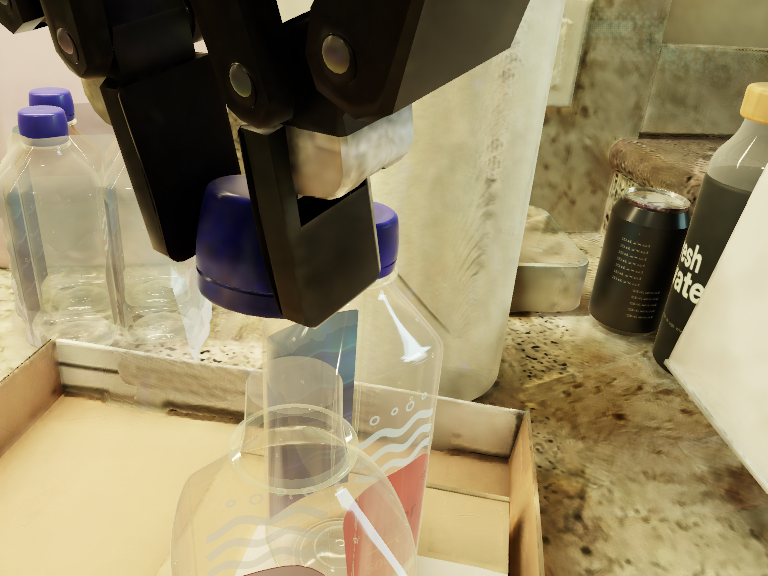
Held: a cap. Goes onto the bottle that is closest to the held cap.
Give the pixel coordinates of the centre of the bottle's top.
[295, 383]
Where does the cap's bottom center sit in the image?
[270, 291]
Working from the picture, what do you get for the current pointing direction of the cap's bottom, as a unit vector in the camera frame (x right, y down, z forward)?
[-0.15, 0.93, 0.32]
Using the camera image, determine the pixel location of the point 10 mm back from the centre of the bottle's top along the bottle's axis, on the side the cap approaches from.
[295, 347]
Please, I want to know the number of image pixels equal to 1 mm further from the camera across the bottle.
2.5
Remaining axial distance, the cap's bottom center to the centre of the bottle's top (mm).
27.1 mm
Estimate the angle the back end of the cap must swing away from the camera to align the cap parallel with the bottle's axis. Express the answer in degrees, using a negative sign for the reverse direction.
-8
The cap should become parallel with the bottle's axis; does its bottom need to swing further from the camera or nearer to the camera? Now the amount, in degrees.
8° further
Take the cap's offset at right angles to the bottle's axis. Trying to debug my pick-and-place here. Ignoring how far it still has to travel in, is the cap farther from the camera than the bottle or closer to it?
Closer
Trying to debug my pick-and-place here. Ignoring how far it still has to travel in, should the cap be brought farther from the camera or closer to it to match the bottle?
Farther
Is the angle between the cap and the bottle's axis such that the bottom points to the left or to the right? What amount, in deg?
6° left
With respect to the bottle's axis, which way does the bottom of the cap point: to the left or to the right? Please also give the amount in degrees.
6° left
